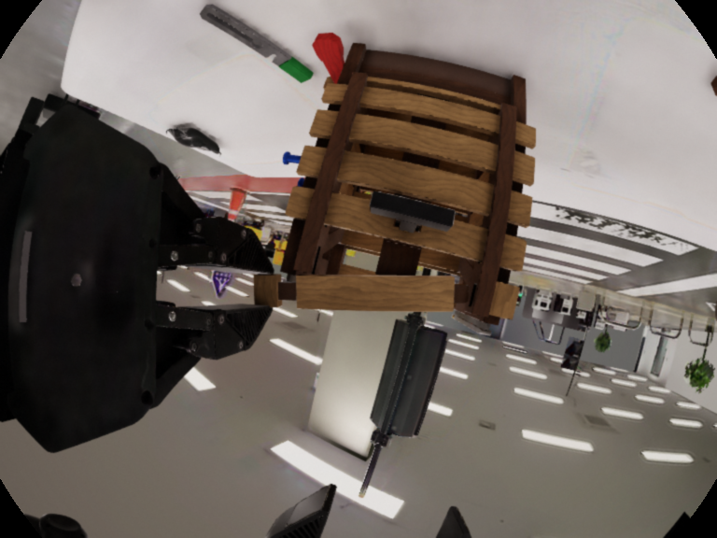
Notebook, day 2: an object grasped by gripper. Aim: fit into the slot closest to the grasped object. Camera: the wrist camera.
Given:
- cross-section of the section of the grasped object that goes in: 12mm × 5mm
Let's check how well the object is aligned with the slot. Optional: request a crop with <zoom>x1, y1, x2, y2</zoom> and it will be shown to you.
<zoom>390, 230, 490, 330</zoom>
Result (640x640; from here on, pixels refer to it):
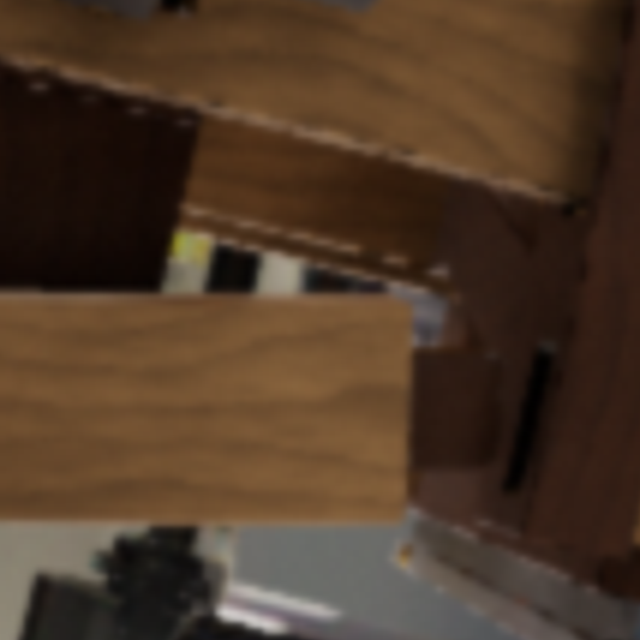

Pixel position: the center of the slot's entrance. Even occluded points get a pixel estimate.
[528, 418]

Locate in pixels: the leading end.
[497, 407]

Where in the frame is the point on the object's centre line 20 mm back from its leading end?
[305, 408]

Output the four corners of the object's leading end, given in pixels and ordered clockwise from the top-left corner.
[494, 349], [505, 354], [500, 467], [489, 459]

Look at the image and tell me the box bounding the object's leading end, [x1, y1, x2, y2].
[489, 349, 505, 467]

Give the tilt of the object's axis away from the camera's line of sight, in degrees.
74

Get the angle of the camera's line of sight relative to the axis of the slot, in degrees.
74

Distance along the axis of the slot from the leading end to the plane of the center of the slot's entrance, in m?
0.0036 m

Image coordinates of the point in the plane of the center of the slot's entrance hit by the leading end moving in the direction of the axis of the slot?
[529, 415]

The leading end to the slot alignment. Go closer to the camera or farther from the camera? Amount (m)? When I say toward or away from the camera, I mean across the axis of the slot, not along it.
Unclear from this view: probably between 0.0040 m closer and 0.0060 m farther. I'd look again from closer, or from another side.

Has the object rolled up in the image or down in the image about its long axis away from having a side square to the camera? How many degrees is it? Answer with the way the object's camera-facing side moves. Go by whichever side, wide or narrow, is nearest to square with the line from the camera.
8° down

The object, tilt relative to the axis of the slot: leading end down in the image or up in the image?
up

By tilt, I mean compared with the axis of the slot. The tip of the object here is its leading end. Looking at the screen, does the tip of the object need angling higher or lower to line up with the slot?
Lower
